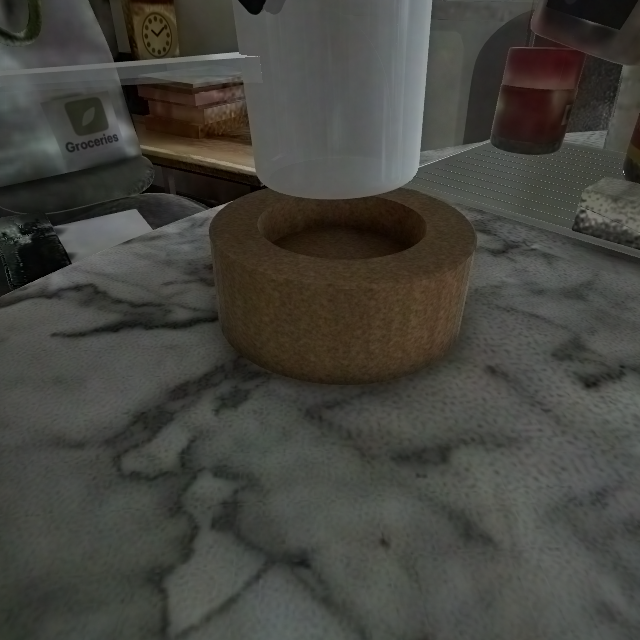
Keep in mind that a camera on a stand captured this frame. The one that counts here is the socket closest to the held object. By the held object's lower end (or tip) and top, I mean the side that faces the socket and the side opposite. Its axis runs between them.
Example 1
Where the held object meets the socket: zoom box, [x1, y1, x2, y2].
[120, 0, 510, 390]
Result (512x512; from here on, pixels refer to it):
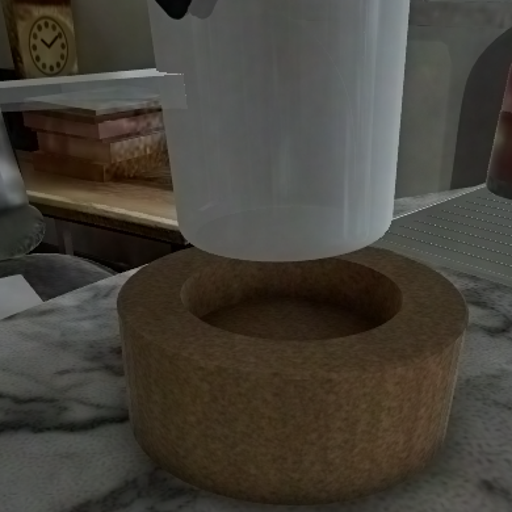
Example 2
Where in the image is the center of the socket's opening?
(291, 291)
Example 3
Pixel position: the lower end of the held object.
(285, 231)
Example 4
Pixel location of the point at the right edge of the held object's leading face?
(388, 228)
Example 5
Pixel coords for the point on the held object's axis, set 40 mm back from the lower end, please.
(280, 9)
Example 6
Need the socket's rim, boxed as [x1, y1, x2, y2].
[181, 253, 402, 340]
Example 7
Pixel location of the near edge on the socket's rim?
(290, 341)
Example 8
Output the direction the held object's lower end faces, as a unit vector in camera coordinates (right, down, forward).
[0.04, 0.84, 0.54]
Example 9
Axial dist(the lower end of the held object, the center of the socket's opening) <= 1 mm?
no
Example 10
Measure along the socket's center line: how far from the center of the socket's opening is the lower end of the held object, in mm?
14.7 mm
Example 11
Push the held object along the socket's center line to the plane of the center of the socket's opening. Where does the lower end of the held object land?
(282, 295)
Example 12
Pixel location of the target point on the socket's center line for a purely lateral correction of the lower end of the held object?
(294, 227)
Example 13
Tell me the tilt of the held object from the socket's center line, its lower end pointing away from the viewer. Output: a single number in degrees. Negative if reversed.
-1
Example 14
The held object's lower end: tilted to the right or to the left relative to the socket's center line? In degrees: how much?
right, 3°
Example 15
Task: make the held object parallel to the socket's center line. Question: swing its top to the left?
no
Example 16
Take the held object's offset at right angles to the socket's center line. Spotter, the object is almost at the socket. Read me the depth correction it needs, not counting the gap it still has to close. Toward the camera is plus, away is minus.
-2.9 mm
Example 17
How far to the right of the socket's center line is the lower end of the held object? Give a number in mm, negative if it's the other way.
-2.0
